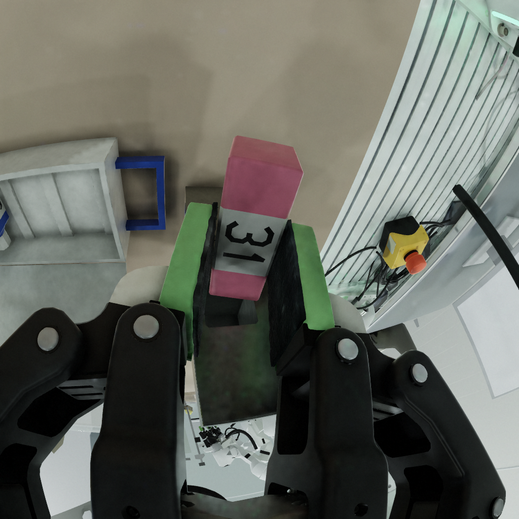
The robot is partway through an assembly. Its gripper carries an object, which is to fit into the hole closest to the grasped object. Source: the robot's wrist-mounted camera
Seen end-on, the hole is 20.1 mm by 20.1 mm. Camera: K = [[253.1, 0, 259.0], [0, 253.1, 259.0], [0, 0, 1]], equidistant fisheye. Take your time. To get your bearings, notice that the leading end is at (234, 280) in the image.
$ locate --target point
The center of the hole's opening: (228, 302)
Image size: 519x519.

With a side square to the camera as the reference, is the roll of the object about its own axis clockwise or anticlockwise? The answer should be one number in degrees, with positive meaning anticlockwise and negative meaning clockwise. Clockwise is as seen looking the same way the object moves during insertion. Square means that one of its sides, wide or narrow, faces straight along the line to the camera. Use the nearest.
7
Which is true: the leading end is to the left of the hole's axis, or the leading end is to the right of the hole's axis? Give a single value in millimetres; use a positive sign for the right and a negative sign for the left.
0.0
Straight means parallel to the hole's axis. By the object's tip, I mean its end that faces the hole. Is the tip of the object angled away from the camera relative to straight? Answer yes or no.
no
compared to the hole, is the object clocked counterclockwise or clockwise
clockwise
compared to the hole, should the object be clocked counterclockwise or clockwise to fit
counterclockwise
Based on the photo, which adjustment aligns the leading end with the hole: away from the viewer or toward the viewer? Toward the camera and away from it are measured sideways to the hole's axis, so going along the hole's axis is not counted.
Toward
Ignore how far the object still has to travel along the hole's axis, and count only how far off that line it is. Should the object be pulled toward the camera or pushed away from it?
pulled
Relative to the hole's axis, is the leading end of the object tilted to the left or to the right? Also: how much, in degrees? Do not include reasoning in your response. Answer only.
2° right
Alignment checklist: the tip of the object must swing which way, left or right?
left
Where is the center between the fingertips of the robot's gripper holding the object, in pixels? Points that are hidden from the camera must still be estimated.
(246, 235)
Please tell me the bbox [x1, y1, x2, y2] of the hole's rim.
[201, 279, 258, 327]
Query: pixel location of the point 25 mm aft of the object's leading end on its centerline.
(246, 231)
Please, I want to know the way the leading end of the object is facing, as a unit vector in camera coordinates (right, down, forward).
[-0.22, 0.70, 0.68]
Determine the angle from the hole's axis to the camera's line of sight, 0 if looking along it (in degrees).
30
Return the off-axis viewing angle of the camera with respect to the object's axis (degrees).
41
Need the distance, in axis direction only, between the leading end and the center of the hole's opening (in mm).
2.9
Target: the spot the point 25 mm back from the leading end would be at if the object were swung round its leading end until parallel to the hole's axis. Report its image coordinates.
(246, 237)
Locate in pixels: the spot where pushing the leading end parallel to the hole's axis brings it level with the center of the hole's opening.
(233, 284)
